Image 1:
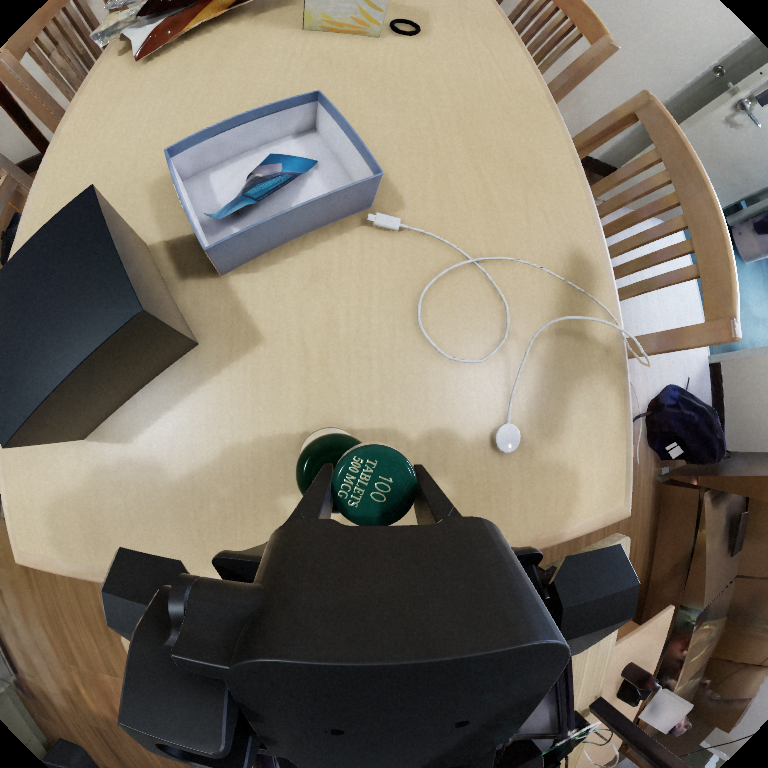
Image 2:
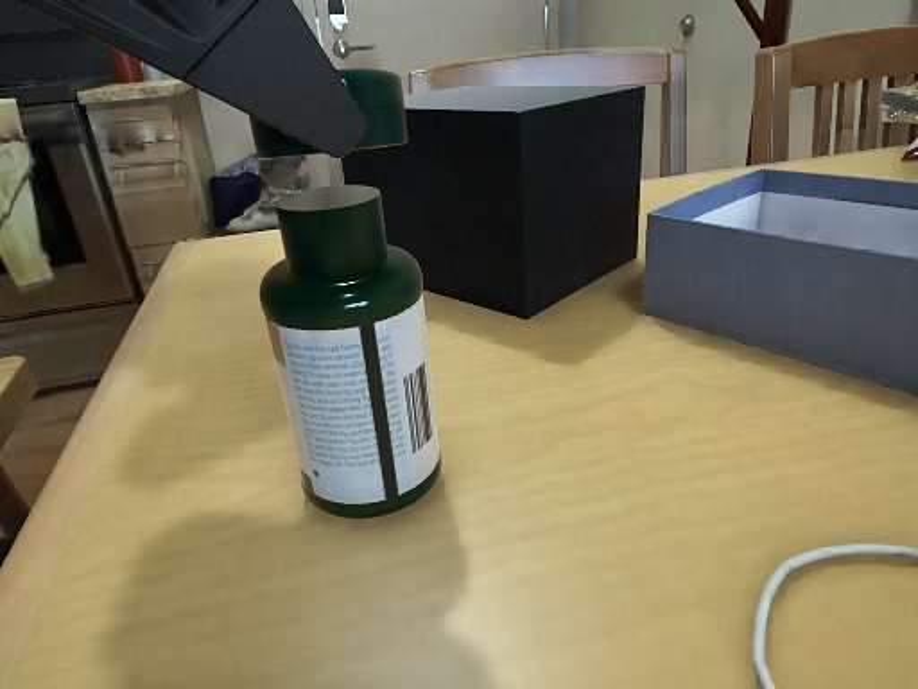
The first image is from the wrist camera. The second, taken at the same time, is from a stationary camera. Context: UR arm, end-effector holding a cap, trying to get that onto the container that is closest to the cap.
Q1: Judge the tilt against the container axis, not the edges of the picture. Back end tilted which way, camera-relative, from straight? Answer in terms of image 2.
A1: Away from the camera.

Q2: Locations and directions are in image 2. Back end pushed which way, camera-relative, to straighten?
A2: Toward the camera.

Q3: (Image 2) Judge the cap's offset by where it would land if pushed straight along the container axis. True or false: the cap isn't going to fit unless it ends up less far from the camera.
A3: False

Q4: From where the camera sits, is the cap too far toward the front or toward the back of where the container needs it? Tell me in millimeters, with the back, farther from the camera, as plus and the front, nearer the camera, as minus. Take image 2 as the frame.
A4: -15.3 mm

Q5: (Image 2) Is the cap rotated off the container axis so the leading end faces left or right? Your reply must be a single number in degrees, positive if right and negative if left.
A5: 0.3
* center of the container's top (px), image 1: [340, 482]
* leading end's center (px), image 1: [373, 480]
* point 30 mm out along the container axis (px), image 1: [345, 495]
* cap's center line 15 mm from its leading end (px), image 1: [374, 486]
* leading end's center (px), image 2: [334, 151]
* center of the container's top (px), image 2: [328, 197]
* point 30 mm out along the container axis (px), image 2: [310, 88]
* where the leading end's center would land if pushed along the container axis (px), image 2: [343, 207]
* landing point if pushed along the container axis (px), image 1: [368, 475]
